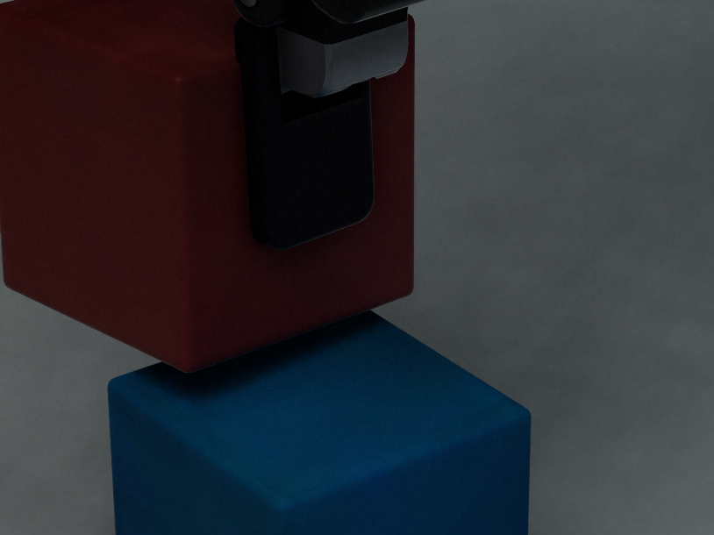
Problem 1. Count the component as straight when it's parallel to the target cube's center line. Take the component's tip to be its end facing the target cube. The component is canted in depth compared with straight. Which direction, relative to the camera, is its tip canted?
Toward the camera
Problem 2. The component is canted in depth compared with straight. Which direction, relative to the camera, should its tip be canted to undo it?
Away from the camera
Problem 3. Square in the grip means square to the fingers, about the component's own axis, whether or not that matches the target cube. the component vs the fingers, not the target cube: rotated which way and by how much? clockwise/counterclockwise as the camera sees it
counterclockwise, 2°
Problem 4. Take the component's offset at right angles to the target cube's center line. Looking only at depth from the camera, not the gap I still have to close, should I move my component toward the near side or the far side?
Toward the near side.
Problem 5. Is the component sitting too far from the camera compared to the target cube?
Yes
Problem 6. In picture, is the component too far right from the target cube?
No
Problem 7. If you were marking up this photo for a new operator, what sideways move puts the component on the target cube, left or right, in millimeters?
Right, 17.4 mm
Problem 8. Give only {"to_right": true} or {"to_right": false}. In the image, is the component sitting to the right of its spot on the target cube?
{"to_right": false}
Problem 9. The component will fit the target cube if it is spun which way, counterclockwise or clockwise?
clockwise
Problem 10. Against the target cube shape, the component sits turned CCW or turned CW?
CCW
